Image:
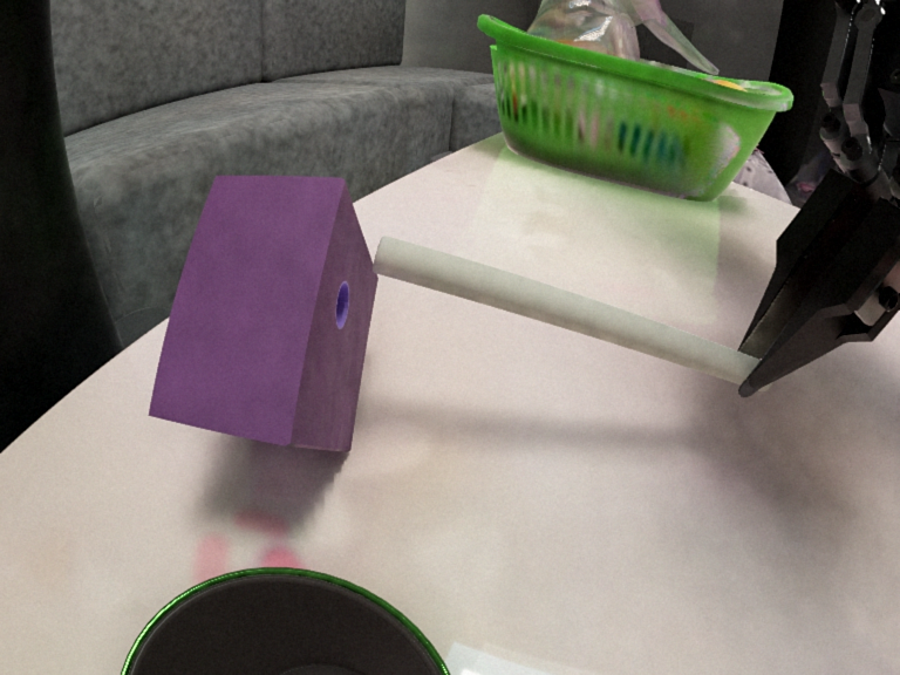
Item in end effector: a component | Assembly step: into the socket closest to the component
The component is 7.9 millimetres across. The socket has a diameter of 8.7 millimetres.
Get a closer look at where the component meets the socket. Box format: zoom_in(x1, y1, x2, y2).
zoom_in(270, 130, 490, 350)
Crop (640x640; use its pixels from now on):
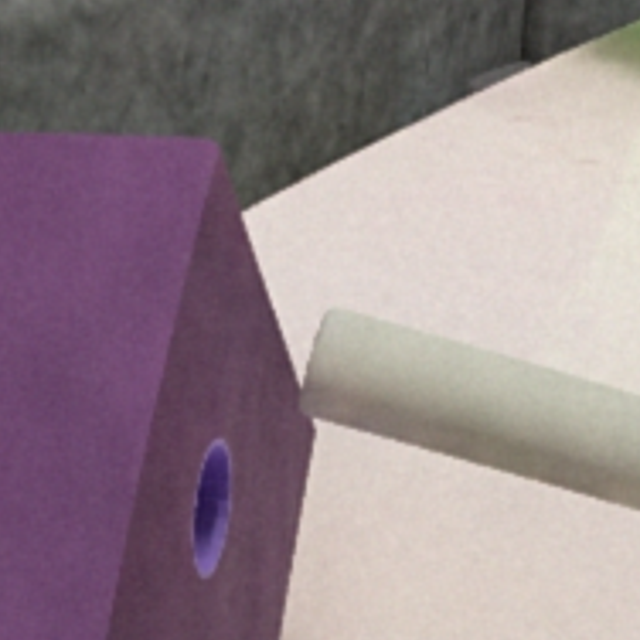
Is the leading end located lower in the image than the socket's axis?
No
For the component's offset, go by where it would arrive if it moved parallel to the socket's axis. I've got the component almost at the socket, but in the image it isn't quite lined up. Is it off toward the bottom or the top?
top
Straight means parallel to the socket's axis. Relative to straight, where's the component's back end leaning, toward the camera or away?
It's leaning away from the camera.
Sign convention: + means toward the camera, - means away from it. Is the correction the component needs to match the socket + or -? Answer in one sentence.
The correction is +.
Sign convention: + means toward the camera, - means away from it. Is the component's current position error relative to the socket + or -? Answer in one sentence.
The error is -.
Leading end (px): [313, 359]
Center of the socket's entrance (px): [212, 508]
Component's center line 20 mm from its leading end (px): [586, 437]
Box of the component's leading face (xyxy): [296, 304, 329, 413]
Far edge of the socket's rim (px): [229, 506]
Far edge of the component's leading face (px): [317, 361]
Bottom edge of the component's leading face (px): [297, 414]
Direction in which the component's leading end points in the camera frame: [-0.96, -0.27, -0.11]
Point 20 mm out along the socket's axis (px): [504, 540]
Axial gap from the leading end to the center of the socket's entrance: 5.1 mm
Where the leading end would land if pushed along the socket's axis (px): [242, 352]
